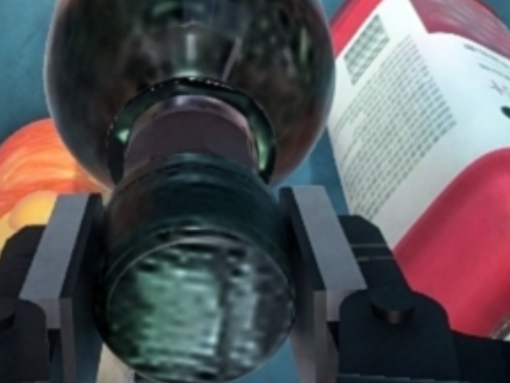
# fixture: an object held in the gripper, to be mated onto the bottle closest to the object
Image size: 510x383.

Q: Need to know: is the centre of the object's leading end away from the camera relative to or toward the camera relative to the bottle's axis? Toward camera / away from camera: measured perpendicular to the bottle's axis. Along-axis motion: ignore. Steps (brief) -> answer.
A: Leading end at (191, 231), bottle at (192, 208)
Gap along the axis ≈ 11.0 mm
Pushed straight on, it lands at (190, 191)
Its miss has a component of 16.3 px toward the camera
Scale that way ≈ 5.04 px/mm
Offset = 16.3 / 5.04 = 3.2 mm
Final answer: toward
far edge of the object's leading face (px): (193, 306)
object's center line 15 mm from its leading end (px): (194, 296)
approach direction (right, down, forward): [0.02, -0.34, 0.94]
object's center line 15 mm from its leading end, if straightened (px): (193, 295)
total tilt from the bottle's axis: 1°
